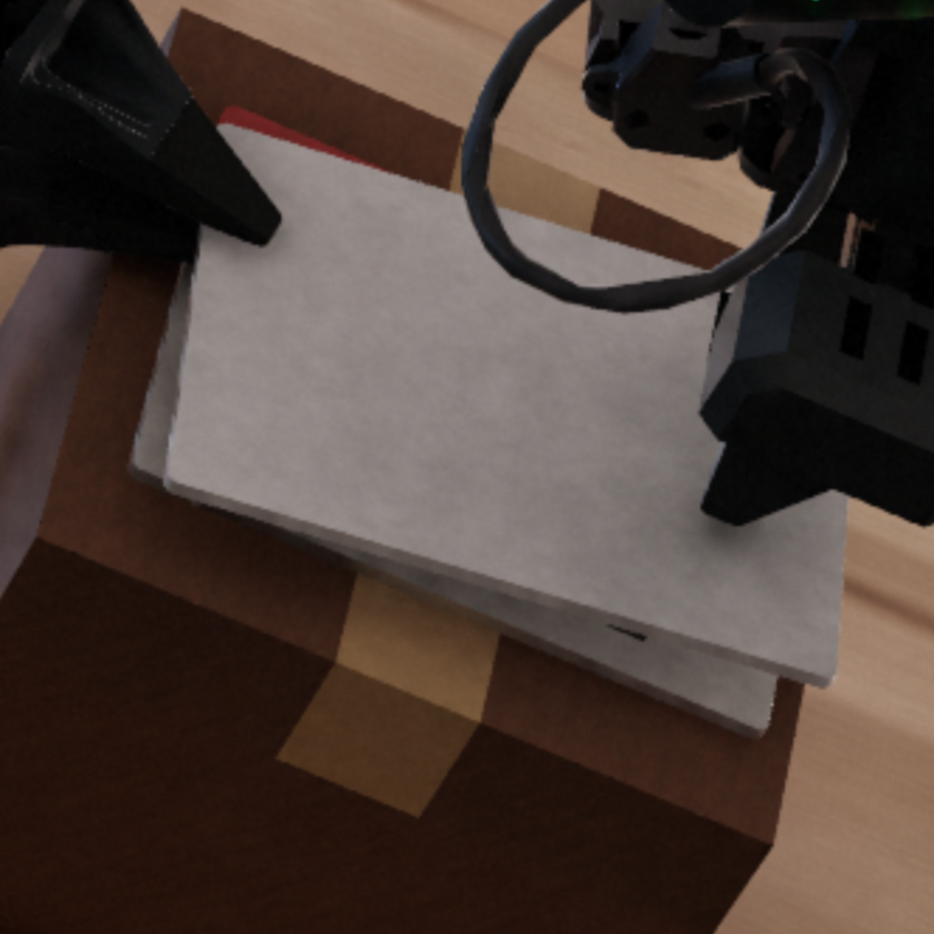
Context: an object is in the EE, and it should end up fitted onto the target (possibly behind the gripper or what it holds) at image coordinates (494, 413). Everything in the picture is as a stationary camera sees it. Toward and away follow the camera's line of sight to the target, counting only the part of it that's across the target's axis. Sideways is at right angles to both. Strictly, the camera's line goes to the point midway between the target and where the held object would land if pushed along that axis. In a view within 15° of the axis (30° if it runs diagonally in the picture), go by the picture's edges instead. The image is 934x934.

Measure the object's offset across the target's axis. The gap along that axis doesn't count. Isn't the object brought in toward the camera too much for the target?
Yes
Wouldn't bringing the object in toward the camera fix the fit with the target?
No
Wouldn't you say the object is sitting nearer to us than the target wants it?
Yes
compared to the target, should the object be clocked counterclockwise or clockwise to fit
clockwise
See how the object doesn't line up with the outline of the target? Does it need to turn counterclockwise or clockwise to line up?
clockwise
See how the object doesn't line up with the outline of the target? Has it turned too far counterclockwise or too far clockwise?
counterclockwise
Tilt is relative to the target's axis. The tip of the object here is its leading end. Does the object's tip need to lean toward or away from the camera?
It needs to lean away from the camera.
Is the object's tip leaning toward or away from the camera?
It's leaning toward the camera.
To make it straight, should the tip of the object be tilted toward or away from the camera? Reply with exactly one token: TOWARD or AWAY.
AWAY
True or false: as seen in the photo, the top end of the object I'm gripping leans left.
True
